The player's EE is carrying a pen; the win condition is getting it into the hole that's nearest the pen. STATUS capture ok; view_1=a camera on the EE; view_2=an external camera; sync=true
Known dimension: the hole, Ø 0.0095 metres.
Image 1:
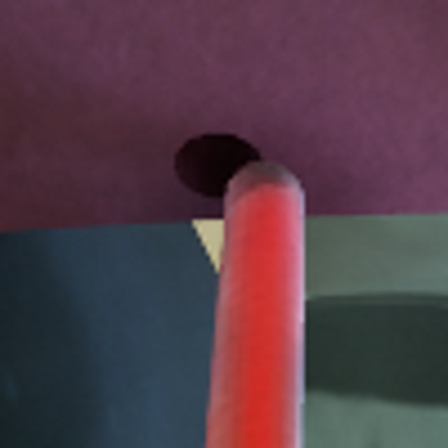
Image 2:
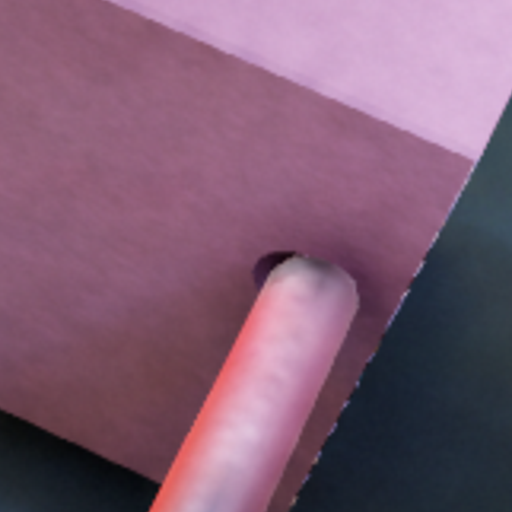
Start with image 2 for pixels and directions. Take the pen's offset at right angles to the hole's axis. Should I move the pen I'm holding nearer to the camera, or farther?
I should move it farther.
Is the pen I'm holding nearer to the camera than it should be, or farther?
It's nearer than it should be.
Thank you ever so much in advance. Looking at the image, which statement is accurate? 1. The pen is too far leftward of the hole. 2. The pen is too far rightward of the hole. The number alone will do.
2
